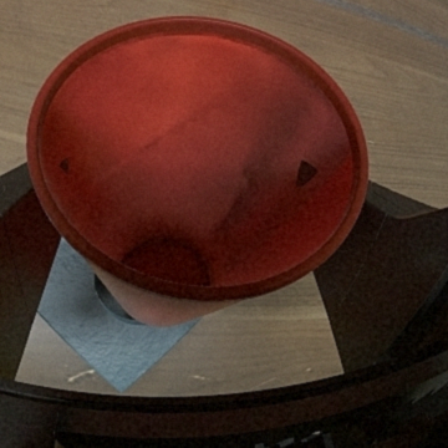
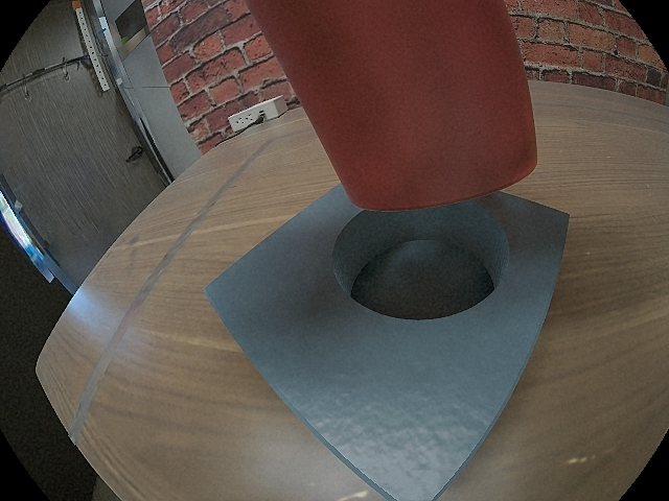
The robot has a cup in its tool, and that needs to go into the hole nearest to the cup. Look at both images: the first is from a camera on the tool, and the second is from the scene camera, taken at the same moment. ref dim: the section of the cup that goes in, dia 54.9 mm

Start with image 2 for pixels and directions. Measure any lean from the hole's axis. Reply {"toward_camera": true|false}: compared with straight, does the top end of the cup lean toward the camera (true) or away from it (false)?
{"toward_camera": false}

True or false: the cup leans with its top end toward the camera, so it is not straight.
False

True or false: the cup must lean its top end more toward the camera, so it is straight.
True

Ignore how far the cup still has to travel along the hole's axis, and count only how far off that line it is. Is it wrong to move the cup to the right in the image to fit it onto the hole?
Yes

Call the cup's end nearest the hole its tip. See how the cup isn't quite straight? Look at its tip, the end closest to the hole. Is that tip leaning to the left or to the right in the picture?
Right

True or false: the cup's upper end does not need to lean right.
false

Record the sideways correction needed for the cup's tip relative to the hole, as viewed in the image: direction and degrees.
Left, 9.7°
